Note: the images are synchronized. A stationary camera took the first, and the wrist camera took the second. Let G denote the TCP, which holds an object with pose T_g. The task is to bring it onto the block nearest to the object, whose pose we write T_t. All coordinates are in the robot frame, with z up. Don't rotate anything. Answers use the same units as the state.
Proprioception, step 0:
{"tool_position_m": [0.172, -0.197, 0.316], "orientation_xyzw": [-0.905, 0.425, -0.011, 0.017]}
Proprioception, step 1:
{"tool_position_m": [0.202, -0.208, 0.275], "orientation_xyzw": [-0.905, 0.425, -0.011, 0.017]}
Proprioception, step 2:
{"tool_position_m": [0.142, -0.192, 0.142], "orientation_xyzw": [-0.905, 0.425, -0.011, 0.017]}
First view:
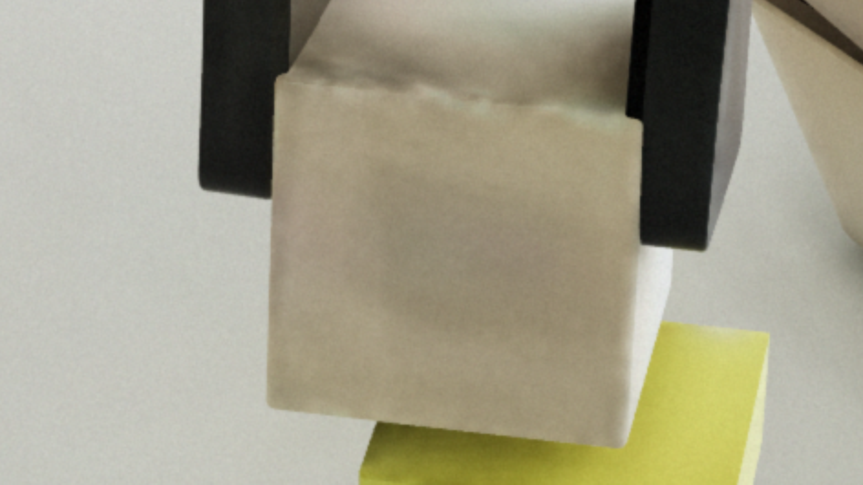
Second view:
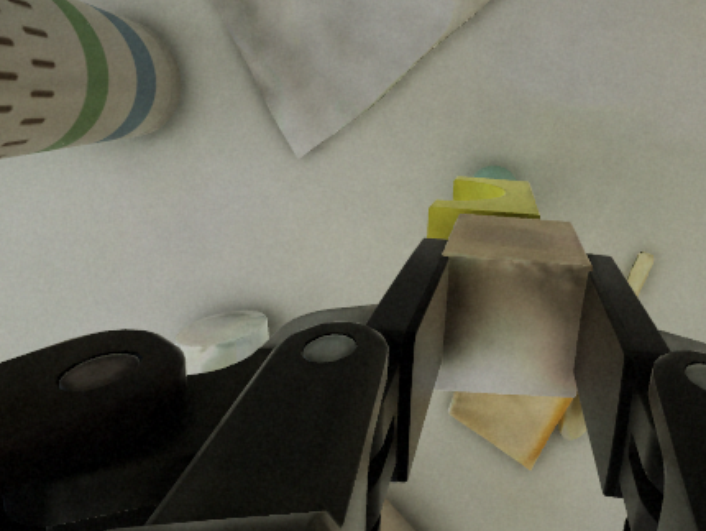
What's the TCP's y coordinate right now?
-0.192 m
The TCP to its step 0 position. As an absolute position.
[0.172, -0.197, 0.316]
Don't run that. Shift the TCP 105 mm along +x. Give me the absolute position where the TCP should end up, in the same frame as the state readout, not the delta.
[0.247, -0.192, 0.142]
